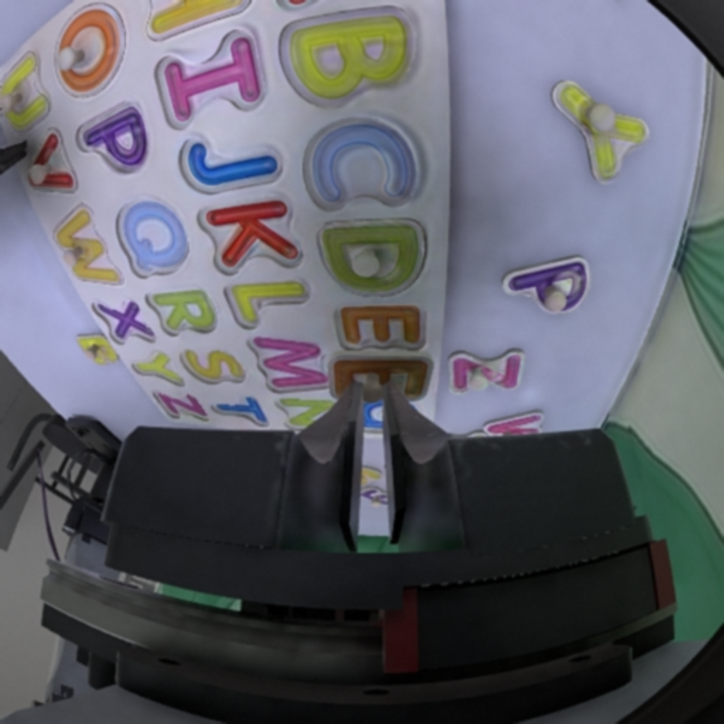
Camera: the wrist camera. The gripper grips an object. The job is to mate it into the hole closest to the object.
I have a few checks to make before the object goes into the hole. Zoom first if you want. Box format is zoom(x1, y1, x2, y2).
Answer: zoom(300, 250, 490, 440)
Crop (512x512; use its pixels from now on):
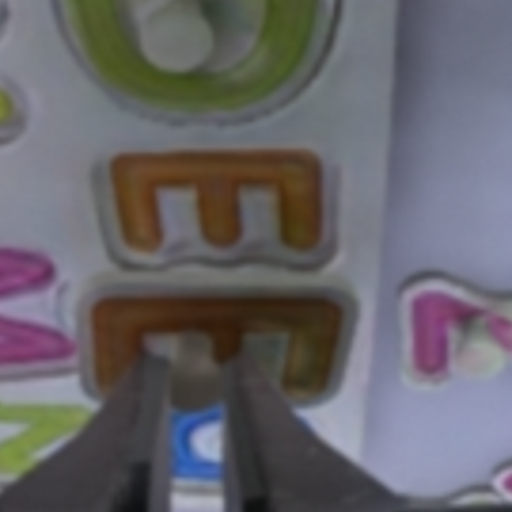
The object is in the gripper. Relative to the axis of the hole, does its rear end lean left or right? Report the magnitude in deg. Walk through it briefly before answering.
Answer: Leading end at (214, 338)
10 mm back along its center line: (216, 386)
If it were straight, that would be at (209, 386)
The difference has a component of 6.5 px right
At about 6.35 px/mm, that's 6.5 / 6.35 = 1.0 mm
Its rear end leans asin(1.0 / 10) = 6° that way, so its leading end points left
=> Right, 6°
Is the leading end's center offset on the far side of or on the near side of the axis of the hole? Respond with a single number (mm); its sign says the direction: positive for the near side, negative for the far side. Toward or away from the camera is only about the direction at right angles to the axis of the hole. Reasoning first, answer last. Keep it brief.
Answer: Leading end at (214, 338), hole at (216, 213)
Gap along the axis ≈ 31.1 mm
Pushed straight in, it lands at (226, 212)
Its miss has a component of 2.6 px to the near side
Scale that way ≈ 4.02 px/mm
Offset = 2.6 / 4.02 = 0.6 mm
=> 0.6
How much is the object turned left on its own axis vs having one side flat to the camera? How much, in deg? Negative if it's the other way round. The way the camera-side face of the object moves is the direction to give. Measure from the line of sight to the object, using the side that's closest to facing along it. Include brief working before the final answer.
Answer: Across its leading end, its midline runs from (78, 336) to (348, 339)
Square to the camera, that would run from (79, 342) to (349, 332)
So it's rolled about 4° right
=> -4
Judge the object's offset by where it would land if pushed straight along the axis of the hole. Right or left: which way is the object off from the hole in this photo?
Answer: It's off to the right.
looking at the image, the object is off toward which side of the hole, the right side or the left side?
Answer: the right side
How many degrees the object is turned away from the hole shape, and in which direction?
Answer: 8° clockwise
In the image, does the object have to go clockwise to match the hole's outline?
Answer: No.
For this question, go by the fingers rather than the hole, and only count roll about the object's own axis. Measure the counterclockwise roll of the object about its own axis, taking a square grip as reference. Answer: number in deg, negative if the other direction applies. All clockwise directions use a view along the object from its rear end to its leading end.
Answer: -2
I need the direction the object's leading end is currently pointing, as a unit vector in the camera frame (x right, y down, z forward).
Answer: [0.01, -0.73, 0.69]
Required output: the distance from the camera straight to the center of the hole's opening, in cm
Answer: 17.9 cm
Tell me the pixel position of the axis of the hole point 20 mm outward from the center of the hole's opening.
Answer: (208, 290)
